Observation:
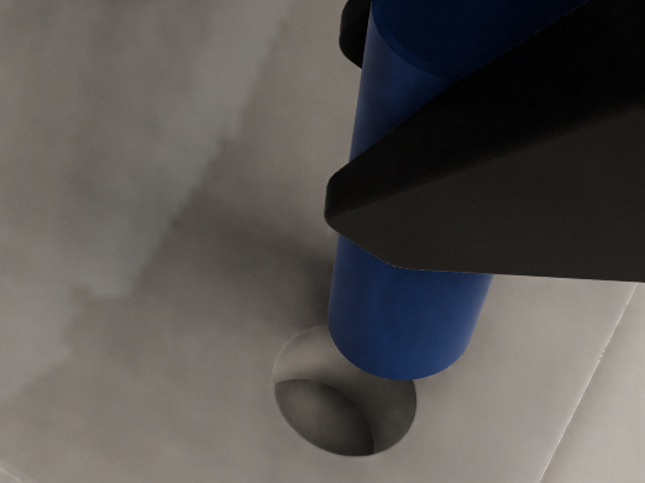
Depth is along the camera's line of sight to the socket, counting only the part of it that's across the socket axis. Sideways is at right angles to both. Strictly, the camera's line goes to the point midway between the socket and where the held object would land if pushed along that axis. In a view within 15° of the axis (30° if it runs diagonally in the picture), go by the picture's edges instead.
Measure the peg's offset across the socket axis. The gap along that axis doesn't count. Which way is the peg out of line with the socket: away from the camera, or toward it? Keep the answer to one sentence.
It is out of line away from the camera.
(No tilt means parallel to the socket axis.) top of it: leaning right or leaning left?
left
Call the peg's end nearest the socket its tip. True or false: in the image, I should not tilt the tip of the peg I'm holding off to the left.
False
